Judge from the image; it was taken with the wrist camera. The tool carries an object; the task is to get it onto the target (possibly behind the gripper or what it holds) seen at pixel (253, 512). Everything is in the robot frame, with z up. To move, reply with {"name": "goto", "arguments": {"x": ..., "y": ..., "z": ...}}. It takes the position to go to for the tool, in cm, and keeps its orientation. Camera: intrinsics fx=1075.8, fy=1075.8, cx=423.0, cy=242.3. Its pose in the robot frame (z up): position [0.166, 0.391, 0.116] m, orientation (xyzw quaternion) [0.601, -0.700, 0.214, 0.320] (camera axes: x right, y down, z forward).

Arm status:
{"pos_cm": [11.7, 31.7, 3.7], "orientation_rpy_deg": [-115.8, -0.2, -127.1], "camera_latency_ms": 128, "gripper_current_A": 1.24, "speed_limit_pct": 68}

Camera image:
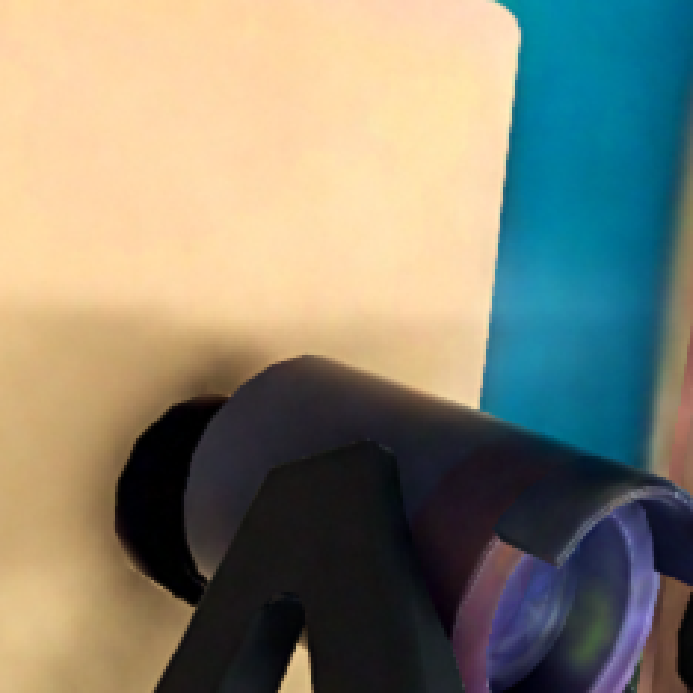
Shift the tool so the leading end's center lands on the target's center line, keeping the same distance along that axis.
{"name": "goto", "arguments": {"x": 11.4, "y": 32.2, "z": 3.7}}

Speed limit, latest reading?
68%

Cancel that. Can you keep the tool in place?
{"name": "goto", "arguments": {"x": 11.7, "y": 31.7, "z": 3.7}}
